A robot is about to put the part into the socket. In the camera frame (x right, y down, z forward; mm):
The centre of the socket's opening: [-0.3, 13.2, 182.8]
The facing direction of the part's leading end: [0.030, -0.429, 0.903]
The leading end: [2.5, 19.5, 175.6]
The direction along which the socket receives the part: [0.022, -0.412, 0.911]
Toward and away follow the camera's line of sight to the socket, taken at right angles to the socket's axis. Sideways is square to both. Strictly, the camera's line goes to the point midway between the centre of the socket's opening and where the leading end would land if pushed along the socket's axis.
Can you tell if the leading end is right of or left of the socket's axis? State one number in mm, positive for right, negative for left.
3.0

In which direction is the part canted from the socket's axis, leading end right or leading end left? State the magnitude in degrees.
right, 0.4 degrees

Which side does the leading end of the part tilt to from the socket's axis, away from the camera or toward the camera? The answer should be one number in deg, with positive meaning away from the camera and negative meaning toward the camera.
-1.1

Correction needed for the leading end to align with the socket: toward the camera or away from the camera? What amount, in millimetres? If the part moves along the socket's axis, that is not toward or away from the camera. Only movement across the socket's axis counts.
toward, 2.7 mm
